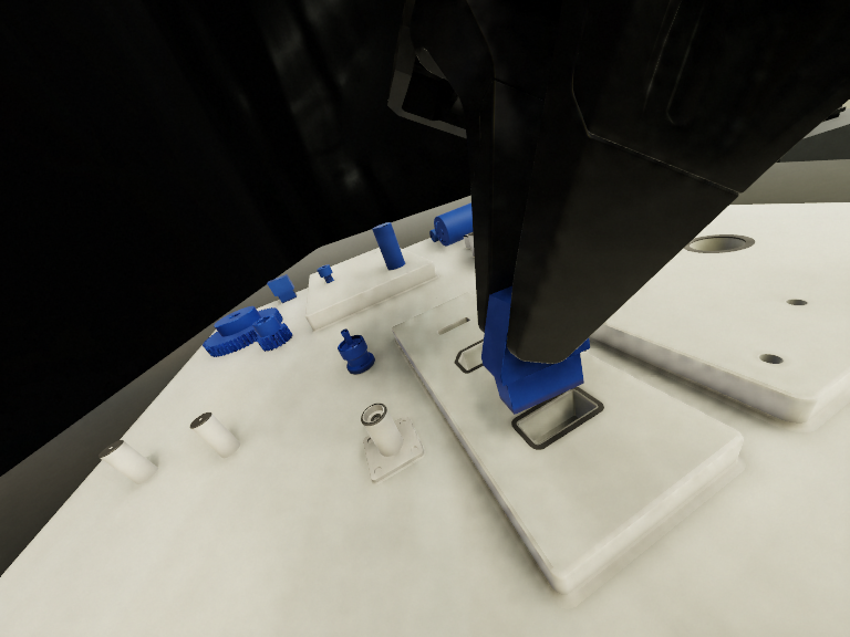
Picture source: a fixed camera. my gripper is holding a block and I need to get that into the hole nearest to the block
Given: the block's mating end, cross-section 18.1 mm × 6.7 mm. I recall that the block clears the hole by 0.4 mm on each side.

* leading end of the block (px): (540, 390)
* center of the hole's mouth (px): (556, 414)
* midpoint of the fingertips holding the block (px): (521, 348)
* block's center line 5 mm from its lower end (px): (537, 373)
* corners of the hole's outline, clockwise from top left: (517, 423), (573, 389), (597, 406), (537, 444)
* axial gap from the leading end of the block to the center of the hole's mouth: 13.3 mm
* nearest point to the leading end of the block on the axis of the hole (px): (552, 378)
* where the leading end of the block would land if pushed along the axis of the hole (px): (546, 427)

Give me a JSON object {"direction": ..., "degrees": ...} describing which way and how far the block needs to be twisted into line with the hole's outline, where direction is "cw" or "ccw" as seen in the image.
{"direction": "ccw", "degrees": 6.1}

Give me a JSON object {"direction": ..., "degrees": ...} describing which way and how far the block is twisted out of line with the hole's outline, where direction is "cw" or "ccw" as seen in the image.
{"direction": "cw", "degrees": 6.1}

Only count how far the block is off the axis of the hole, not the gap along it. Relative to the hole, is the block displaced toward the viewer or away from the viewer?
Toward the viewer

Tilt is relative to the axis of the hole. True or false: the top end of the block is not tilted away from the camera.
False

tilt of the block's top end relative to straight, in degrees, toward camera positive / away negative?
-6.7°

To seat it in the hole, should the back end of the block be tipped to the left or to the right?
right

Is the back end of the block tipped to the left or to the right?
left

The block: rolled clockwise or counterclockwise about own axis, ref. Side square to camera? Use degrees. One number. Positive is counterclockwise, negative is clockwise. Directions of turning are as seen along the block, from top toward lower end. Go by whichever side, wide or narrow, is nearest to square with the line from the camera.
28.1
